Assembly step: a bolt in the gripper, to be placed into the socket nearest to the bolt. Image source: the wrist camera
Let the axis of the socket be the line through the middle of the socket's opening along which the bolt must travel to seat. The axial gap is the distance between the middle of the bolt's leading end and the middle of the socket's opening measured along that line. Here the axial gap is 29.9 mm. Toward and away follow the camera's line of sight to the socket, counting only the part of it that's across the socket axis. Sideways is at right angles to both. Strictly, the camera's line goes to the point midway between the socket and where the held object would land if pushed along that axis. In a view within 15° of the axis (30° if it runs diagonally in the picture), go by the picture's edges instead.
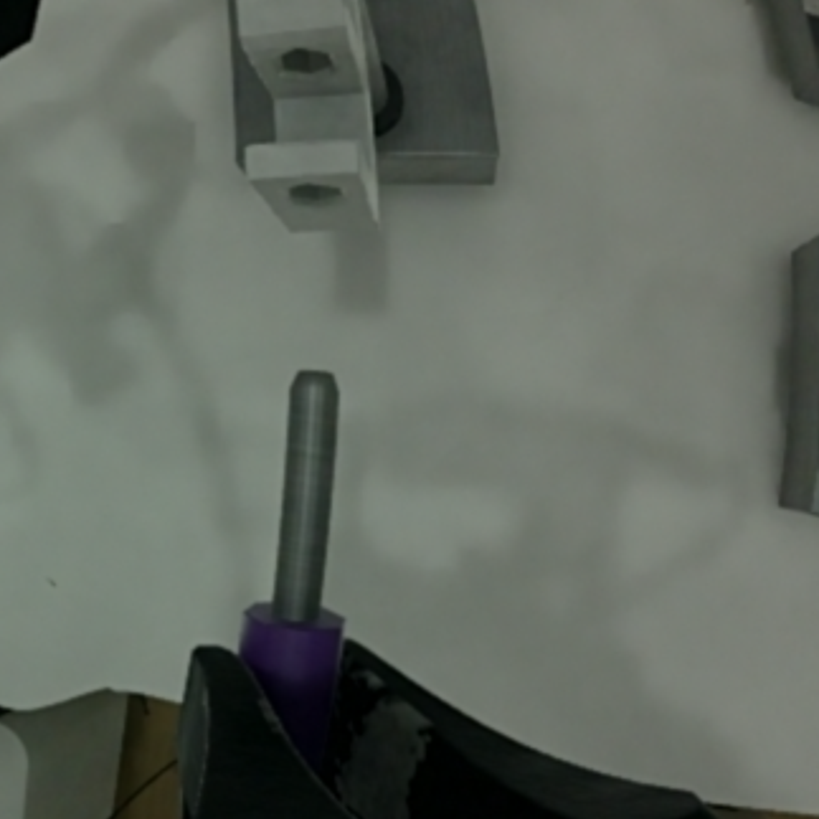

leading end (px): (315, 371)
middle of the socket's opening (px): (313, 195)
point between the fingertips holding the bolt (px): (268, 690)
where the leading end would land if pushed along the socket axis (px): (313, 184)
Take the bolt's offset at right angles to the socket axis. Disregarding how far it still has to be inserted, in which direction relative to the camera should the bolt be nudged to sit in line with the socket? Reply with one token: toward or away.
away
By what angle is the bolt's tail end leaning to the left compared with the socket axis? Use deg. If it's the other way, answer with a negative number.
1.4
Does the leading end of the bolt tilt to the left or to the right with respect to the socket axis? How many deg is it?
right, 1.4°
